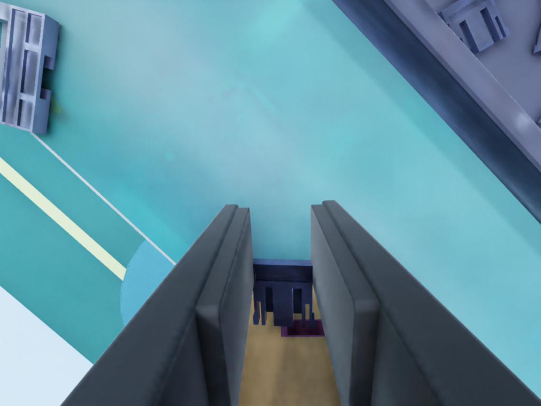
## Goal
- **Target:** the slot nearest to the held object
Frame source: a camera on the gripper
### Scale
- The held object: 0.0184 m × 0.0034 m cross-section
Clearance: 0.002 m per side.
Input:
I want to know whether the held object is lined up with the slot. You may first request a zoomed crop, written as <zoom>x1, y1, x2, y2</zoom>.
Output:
<zoom>110, 96, 420, 406</zoom>
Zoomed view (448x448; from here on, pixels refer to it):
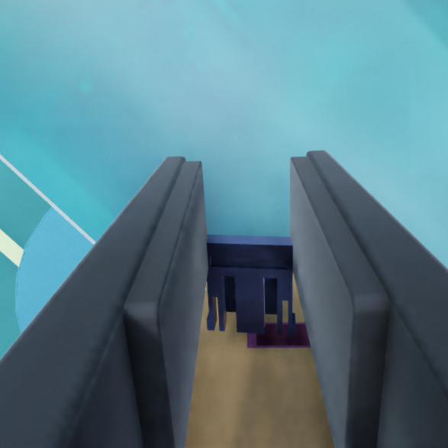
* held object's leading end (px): [251, 327]
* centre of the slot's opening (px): [306, 334]
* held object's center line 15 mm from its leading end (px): [249, 264]
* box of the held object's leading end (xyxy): [207, 319, 295, 335]
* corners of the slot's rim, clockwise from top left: [255, 324], [353, 323], [363, 345], [256, 345]
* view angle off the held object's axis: 49.4°
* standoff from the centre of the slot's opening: 4.1 mm
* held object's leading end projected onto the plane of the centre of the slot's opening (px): [251, 344]

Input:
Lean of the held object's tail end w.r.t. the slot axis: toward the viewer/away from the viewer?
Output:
toward

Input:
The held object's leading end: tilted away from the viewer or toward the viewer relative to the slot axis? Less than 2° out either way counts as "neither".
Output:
away

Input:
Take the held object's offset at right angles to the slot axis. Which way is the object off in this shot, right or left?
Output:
It's off to the left.

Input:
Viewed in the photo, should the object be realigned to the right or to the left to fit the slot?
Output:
Right

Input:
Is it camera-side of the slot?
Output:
Yes.

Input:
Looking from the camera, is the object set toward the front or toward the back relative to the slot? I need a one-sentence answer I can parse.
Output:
It is set toward the front.

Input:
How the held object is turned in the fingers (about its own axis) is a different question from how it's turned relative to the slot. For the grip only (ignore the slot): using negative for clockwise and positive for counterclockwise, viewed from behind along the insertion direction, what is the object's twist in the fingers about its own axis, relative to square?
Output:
-6.7°

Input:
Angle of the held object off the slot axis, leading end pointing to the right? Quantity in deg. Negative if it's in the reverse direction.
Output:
-0.4

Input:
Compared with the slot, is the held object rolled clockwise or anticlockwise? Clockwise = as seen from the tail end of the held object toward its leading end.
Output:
clockwise

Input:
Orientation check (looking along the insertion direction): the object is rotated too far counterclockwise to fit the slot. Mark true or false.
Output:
False
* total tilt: 6.7°
